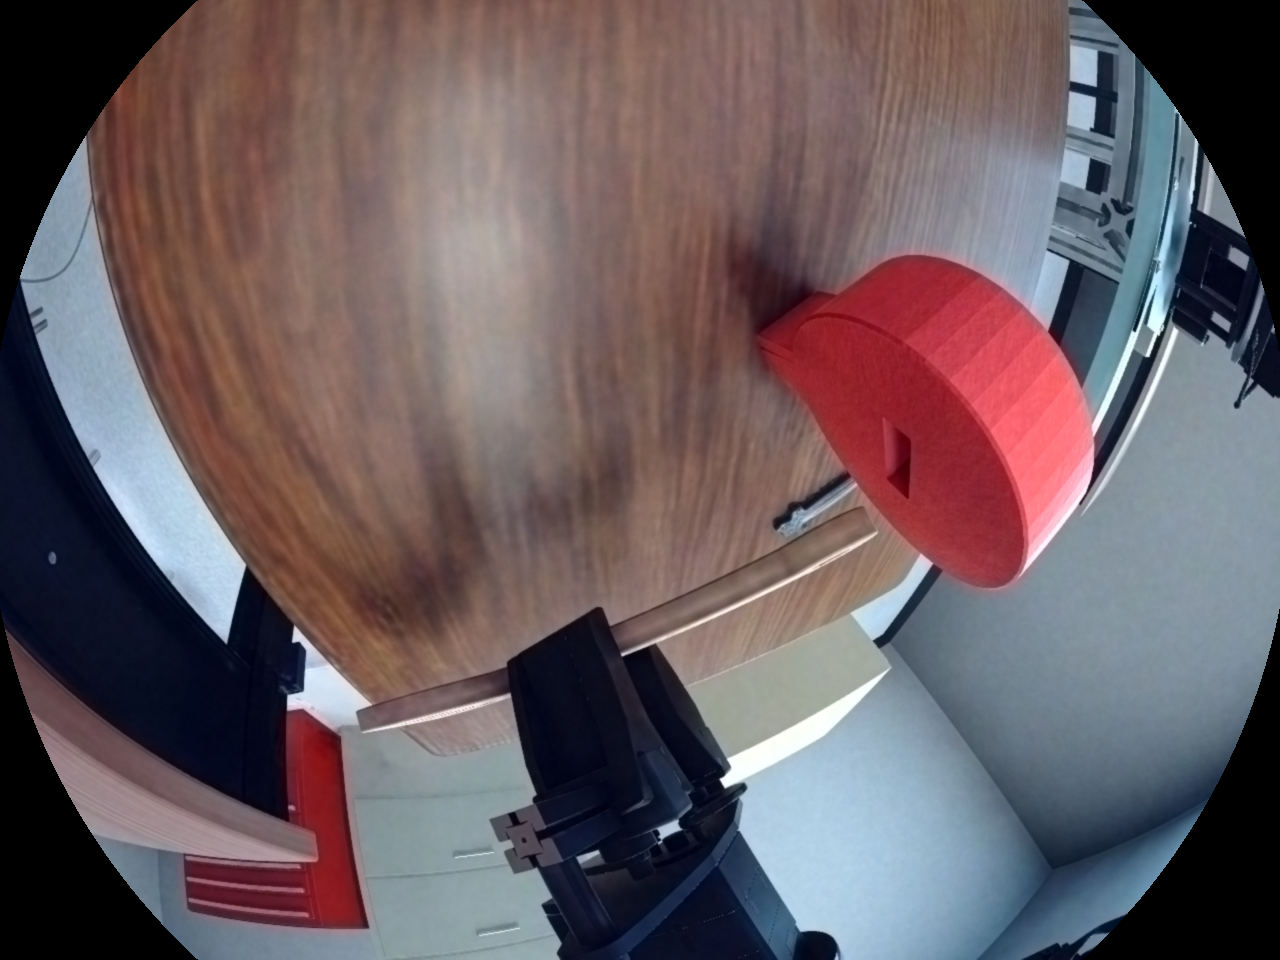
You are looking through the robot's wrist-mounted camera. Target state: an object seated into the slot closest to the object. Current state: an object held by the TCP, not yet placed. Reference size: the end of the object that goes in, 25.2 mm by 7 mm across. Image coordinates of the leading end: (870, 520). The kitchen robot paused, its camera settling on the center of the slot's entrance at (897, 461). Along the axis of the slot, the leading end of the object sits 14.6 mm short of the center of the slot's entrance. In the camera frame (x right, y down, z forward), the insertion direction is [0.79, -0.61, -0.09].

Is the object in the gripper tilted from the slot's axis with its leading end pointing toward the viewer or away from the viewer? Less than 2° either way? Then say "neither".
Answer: neither
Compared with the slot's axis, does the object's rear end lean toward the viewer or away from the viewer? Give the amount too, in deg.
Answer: 1° away
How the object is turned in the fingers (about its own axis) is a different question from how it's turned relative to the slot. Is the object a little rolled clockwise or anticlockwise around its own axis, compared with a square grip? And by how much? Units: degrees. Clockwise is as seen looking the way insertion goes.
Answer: 10° clockwise
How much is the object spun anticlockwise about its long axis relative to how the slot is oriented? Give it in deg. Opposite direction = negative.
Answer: -19
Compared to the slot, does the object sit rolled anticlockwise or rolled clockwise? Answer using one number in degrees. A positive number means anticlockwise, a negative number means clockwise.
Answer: -19
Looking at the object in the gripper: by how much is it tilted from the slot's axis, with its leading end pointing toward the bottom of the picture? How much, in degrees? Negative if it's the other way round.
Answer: +11
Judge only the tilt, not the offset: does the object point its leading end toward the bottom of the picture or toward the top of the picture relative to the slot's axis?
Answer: down
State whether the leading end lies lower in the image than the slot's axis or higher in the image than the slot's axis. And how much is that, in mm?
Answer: 6.4 mm lower
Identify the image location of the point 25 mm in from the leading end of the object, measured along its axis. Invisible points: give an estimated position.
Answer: (777, 570)
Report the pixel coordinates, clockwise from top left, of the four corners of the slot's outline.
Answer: (882, 416), (911, 439), (908, 500), (885, 478)
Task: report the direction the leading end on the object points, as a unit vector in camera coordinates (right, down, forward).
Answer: [0.87, -0.45, -0.17]
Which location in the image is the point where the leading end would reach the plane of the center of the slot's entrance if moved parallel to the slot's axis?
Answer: (913, 482)
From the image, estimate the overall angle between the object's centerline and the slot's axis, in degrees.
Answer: 11
